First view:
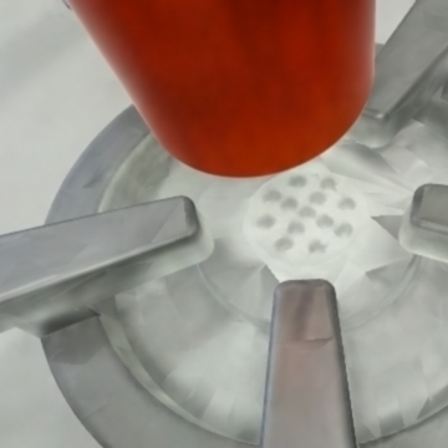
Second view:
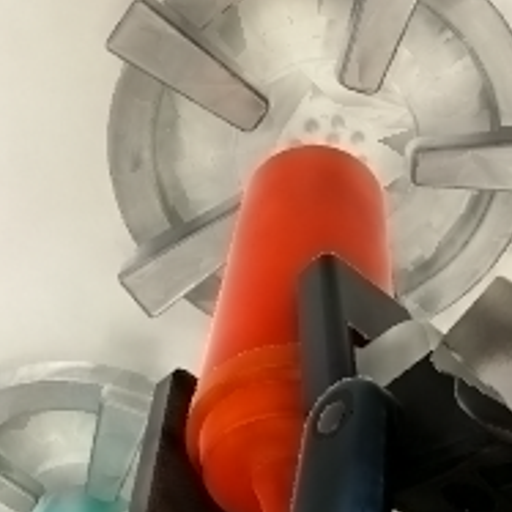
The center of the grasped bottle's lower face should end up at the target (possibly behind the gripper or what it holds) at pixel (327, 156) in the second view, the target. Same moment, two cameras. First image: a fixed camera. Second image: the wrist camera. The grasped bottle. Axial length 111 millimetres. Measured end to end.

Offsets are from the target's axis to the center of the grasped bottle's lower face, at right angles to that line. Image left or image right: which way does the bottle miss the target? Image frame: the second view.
Image left
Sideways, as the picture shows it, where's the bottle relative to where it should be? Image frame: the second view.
Too far left
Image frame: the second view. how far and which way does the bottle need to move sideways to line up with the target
5.1 mm right
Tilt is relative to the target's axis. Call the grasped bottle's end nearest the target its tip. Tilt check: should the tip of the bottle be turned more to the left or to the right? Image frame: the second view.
left
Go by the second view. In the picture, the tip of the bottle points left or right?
right
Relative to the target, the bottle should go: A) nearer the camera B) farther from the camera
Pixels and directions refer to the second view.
A
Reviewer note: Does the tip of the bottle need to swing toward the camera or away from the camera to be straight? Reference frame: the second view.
The tip needs to swing 6° away from the camera.
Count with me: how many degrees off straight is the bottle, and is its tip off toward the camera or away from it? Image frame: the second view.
6 degrees, toward the camera.
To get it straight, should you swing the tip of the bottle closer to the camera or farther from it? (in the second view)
farther
